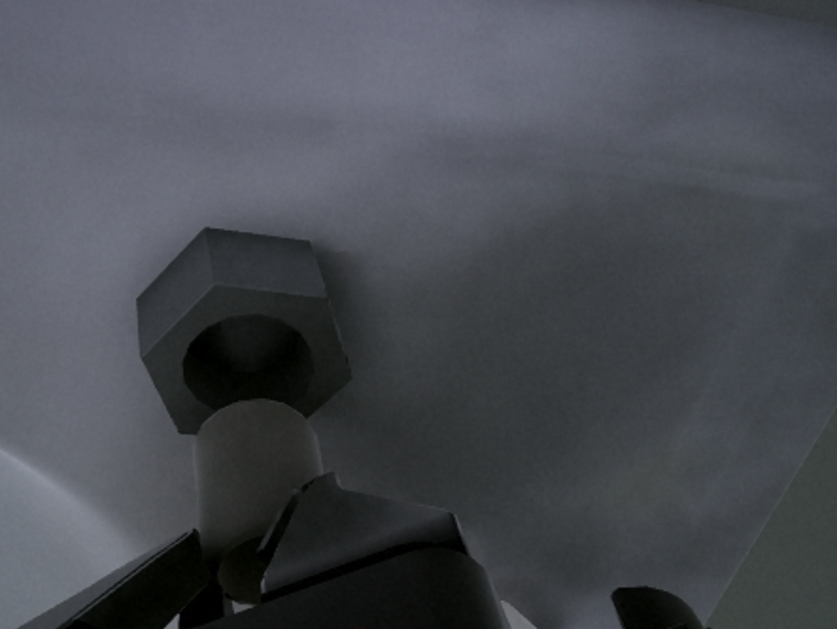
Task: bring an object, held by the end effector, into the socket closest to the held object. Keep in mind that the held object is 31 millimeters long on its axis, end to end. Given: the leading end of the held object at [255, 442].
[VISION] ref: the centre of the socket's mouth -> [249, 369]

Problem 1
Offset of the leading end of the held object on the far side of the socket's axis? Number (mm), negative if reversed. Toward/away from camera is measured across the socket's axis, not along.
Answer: +12.2

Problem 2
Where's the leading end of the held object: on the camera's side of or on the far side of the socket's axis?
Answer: Far side
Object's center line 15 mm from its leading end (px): [265, 499]
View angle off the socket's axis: 39°
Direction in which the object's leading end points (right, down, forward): [-0.13, -0.65, 0.74]
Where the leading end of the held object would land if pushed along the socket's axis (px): [251, 417]
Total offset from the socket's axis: 12.3 mm
